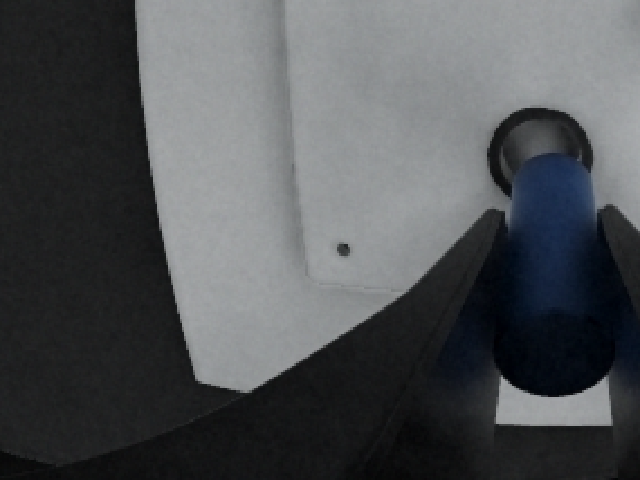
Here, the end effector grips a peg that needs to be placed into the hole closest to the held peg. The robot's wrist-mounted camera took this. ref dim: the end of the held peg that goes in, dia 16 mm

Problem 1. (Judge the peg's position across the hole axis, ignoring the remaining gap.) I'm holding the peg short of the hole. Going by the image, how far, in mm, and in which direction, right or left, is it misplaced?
2.8 mm, right
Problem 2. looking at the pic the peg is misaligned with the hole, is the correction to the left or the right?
to the left
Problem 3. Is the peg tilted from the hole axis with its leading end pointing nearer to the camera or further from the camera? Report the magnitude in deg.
nearer, 6.3°
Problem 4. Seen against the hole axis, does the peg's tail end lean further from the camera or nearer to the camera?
further
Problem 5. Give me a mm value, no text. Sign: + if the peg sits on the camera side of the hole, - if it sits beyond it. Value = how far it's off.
-4.0
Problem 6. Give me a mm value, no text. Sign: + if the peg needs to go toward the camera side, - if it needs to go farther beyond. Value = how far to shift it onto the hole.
4.0
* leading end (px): (552, 188)
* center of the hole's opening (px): (540, 158)
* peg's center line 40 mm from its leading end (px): (551, 310)
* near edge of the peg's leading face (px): (554, 151)
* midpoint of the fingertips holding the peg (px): (546, 223)
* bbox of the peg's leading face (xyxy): [512, 151, 592, 222]
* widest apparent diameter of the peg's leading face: 80 px
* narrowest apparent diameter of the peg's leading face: 71 px
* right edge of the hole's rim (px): (581, 160)
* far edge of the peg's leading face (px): (550, 222)
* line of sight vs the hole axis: 17.4°
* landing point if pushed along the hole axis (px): (552, 177)
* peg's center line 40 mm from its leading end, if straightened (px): (550, 285)
